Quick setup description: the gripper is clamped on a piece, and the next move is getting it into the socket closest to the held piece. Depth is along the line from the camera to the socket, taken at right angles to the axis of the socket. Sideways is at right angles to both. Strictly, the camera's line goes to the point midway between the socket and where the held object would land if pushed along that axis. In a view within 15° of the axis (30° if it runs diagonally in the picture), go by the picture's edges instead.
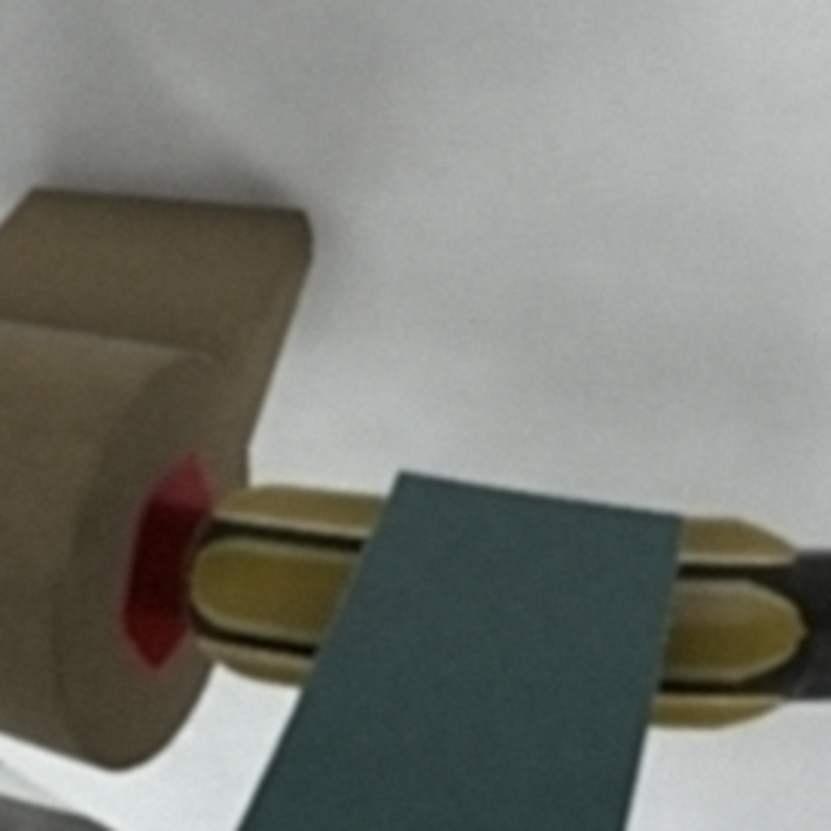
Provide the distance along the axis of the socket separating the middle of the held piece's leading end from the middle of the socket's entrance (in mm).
5.6
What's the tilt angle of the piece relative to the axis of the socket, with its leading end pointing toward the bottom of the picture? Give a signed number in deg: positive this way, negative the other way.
2
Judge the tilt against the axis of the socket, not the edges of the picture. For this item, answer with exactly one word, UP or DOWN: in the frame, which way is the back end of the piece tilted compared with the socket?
UP
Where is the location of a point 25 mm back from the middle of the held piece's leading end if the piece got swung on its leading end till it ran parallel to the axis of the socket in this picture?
[432, 615]
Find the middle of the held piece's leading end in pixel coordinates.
[195, 570]
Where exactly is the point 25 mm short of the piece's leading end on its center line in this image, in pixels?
[433, 604]
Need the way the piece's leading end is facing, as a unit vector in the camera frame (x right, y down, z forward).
[-0.97, -0.03, 0.25]
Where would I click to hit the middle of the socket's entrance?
[173, 567]
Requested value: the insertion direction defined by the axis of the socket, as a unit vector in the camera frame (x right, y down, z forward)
[-0.97, -0.08, 0.24]
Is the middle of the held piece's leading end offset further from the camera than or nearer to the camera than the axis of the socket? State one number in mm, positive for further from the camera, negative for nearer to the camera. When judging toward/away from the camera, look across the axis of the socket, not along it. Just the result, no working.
-7.6
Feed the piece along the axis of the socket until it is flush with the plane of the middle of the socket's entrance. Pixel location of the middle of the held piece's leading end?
[147, 559]
